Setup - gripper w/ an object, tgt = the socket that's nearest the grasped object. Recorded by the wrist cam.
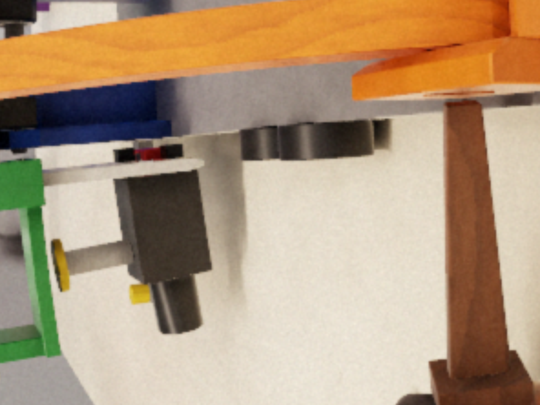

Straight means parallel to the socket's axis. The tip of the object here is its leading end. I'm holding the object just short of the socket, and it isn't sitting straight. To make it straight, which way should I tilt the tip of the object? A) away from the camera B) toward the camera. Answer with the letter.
A
